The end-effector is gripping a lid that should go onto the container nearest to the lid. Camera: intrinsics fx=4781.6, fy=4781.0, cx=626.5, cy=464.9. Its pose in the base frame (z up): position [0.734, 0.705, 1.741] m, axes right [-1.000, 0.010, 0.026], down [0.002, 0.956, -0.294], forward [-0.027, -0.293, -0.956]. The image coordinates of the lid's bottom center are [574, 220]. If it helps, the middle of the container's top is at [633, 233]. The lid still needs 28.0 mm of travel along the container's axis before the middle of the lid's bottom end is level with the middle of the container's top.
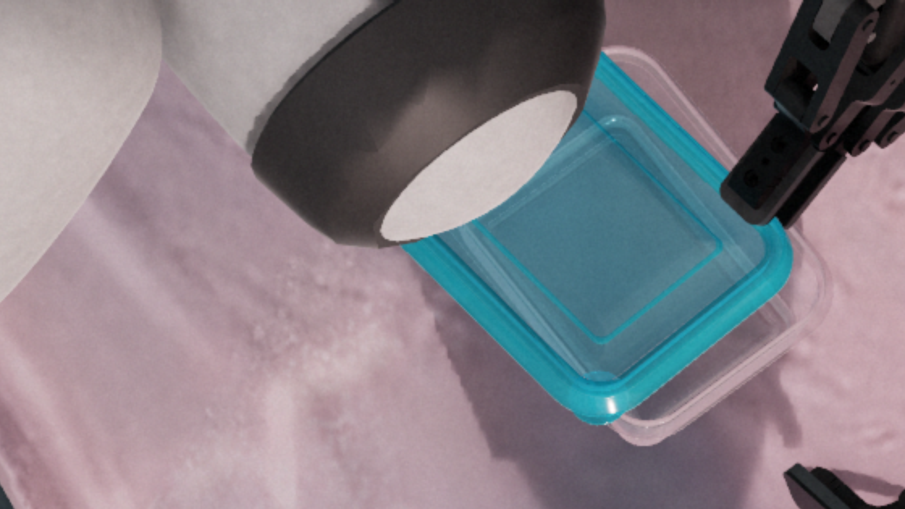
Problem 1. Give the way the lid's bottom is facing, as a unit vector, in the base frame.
[-0.02, 0.16, -0.99]
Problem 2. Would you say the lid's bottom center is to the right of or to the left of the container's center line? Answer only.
Left
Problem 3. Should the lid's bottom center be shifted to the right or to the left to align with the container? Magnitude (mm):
Right, 22 mm
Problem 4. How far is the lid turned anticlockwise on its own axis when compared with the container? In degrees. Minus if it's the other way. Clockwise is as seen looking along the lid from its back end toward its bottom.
4
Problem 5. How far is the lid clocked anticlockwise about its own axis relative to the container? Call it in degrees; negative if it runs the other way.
4
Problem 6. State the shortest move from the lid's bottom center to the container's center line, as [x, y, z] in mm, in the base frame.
[-22.5, -4.9, 0.0]
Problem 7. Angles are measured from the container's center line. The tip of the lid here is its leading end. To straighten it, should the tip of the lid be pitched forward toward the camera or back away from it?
The tip should be pitched back away from the camera.
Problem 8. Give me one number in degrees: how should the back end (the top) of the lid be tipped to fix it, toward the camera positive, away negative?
+9°
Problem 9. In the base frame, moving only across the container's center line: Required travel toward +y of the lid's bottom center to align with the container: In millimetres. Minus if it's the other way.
-5
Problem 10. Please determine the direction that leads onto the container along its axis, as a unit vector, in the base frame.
[0.00, 0.00, -1.00]
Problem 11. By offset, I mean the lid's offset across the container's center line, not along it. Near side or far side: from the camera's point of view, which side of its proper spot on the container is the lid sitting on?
Near side
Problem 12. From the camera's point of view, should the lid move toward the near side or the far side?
Toward the far side.
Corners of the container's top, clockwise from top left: [419, 175], [628, 26], [848, 291], [638, 446]
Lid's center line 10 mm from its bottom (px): [574, 206]
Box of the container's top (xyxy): [419, 26, 848, 446]
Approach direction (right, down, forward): [-0.03, 0.29, 0.96]
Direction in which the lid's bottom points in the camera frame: [-0.01, 0.45, 0.89]
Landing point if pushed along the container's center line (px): [573, 245]
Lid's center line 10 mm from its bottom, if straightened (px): [575, 210]
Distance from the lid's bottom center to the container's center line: 23 mm
